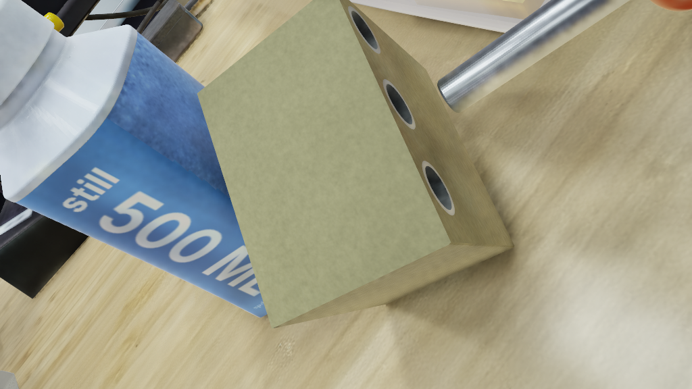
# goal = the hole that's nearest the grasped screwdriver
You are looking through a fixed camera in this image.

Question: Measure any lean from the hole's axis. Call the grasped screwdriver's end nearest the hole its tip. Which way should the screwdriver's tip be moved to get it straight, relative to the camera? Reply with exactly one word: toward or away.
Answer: toward
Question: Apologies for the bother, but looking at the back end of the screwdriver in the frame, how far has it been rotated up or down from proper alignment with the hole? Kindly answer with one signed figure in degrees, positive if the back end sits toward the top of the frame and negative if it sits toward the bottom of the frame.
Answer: +3°
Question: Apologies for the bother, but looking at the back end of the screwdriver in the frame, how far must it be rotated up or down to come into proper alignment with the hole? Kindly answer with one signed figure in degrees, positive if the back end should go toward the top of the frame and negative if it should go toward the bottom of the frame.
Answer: -3°
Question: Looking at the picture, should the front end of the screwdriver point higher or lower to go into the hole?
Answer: higher
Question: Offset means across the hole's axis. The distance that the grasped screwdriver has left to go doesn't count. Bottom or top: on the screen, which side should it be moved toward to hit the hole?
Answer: top
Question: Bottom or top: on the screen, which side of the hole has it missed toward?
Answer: bottom
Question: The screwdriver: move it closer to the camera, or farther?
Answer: Closer
